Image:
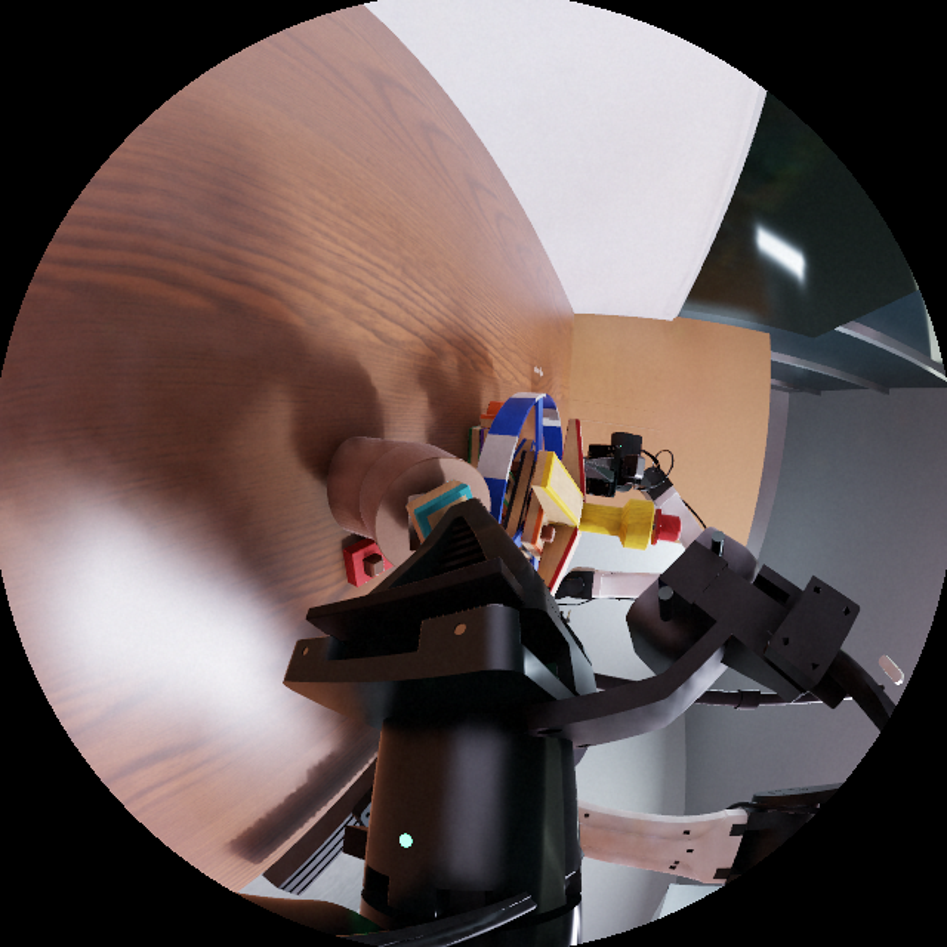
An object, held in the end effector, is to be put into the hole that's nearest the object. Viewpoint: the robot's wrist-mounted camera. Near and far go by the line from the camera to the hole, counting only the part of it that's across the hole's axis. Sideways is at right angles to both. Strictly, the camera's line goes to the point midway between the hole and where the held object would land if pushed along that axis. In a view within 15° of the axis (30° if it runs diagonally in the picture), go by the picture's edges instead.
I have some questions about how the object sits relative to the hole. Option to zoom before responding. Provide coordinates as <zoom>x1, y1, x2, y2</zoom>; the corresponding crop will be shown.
<zoom>340, 430, 490, 580</zoom>
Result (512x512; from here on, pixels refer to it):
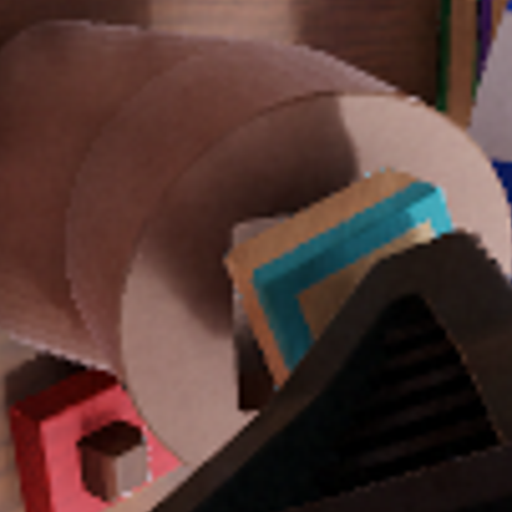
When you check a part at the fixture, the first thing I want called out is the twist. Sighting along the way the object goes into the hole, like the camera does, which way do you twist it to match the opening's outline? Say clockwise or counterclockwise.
clockwise
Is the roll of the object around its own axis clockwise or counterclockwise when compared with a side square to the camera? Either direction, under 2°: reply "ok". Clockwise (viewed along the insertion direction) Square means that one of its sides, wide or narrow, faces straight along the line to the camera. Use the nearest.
clockwise
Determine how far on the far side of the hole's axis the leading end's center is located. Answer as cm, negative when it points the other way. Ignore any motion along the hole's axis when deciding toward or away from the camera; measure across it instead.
-0.7
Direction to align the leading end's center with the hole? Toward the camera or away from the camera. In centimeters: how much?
away, 0.7 cm
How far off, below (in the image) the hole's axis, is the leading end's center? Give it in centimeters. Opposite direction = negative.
-0.3
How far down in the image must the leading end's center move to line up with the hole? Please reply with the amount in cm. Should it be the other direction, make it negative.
0.3
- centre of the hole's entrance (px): (331, 305)
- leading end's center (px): (337, 289)
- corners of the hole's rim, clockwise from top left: (231, 223), (425, 194), (418, 374), (237, 415)
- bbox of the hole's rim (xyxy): [231, 194, 425, 415]
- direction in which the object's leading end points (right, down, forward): [-0.55, -0.20, 0.81]
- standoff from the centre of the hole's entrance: 0.8 cm
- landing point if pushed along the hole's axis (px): (316, 270)
